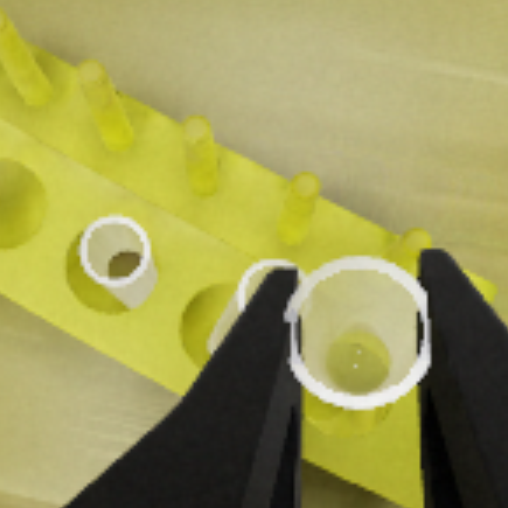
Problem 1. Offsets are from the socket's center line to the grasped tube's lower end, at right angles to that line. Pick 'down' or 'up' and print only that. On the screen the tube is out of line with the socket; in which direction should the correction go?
down
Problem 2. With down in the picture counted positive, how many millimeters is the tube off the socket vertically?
-6.2 mm
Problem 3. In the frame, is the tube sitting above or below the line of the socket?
Above
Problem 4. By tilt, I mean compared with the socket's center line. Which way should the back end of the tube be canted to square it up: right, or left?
It should be canted right.
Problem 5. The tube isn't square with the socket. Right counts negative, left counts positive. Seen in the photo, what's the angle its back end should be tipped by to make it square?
-6°
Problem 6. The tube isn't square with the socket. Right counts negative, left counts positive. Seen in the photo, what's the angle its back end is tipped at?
6°
